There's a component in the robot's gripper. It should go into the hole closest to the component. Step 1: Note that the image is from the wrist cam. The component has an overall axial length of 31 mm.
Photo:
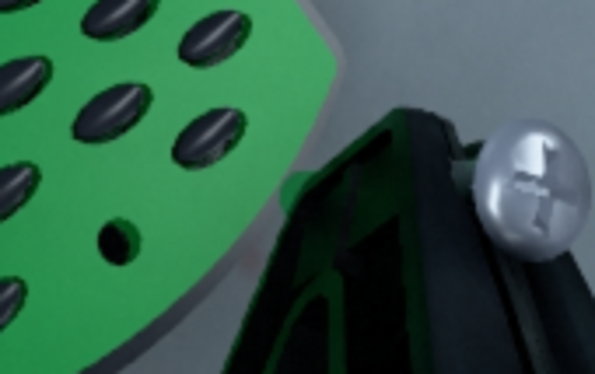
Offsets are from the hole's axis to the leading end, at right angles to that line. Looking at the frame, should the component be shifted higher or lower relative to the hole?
Higher
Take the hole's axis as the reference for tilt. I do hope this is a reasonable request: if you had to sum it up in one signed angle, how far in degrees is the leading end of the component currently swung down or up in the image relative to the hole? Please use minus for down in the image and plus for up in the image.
+9°
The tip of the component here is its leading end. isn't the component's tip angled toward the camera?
no
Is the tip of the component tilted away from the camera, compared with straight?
Yes
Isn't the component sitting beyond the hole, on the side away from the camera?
Yes
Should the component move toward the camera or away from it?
toward
